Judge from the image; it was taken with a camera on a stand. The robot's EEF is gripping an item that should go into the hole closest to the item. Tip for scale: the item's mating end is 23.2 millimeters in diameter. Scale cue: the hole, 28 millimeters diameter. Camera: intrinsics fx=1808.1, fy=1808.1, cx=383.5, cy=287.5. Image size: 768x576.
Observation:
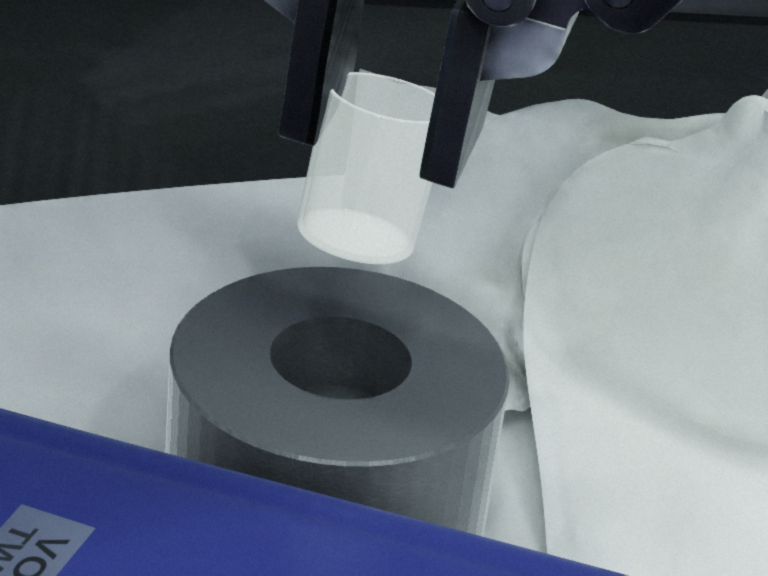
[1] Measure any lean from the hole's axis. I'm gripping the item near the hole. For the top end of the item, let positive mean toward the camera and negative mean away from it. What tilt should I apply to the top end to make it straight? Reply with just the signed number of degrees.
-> 8
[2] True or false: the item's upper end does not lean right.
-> false
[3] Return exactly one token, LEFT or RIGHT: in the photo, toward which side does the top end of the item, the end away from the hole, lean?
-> RIGHT
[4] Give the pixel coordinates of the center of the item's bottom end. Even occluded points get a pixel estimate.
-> [354, 238]
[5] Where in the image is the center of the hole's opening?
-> [341, 356]
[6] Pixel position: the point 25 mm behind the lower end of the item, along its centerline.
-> [385, 116]
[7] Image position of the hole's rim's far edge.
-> [345, 317]
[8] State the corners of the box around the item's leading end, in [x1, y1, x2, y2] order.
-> [295, 212, 412, 266]
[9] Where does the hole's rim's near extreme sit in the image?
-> [336, 398]
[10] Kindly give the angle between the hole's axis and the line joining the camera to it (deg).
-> 55°
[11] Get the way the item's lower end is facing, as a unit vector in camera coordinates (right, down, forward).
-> [-0.23, 0.88, 0.41]
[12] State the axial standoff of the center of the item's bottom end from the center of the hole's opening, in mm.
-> 27 mm
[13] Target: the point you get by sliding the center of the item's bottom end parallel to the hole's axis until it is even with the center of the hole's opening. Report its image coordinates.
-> [342, 356]
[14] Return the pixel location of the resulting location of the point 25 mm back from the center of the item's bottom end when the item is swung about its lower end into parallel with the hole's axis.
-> [367, 121]
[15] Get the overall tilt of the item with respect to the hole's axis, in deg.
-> 11°
